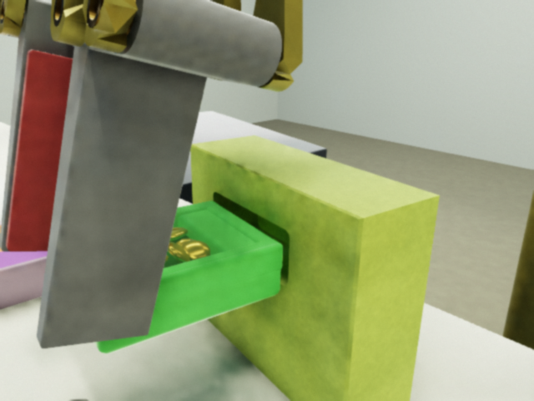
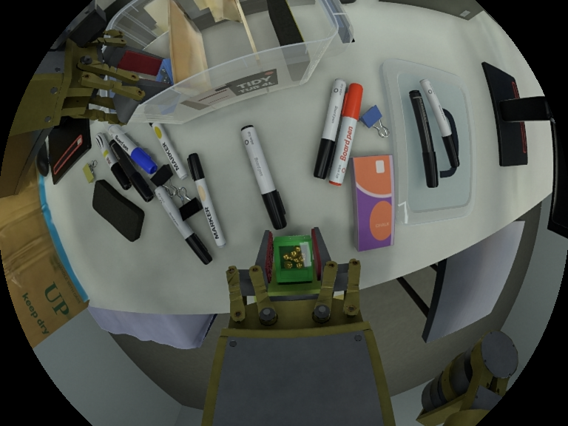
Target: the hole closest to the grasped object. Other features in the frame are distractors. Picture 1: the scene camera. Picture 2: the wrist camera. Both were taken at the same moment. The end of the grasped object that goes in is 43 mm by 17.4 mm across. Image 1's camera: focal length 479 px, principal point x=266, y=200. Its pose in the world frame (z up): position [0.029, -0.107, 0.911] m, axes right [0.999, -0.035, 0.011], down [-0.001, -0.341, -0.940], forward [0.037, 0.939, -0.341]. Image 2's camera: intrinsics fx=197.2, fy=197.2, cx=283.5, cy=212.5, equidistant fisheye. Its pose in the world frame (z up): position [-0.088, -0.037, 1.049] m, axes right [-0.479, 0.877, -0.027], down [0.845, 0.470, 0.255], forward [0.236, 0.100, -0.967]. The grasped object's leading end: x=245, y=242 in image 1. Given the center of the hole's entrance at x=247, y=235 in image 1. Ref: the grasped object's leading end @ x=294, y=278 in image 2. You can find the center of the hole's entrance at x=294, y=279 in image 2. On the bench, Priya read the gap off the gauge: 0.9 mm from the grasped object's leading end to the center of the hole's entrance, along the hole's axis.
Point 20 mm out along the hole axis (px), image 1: x=192, y=250
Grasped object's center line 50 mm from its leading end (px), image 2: x=292, y=241
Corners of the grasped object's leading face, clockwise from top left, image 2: x=277, y=275, x=311, y=273, x=312, y=281, x=276, y=282
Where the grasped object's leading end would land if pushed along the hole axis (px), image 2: x=294, y=278
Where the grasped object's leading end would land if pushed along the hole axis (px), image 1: x=247, y=242

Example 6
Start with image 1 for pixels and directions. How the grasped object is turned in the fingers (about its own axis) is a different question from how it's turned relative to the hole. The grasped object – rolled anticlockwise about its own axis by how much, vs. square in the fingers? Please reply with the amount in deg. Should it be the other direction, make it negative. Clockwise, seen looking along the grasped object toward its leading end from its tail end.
-1

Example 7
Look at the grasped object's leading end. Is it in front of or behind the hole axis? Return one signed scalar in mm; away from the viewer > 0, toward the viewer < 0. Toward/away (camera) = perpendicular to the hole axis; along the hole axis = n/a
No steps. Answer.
+0.9

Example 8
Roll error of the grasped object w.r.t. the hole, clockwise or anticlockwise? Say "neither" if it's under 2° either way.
neither

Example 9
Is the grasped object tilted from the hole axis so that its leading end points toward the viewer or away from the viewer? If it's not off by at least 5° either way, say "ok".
ok

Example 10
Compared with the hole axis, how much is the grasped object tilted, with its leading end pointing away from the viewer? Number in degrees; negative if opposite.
-1

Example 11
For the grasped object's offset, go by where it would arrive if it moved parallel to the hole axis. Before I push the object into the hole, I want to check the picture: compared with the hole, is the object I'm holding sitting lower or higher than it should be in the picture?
lower

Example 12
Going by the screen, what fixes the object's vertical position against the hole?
Bring it higher
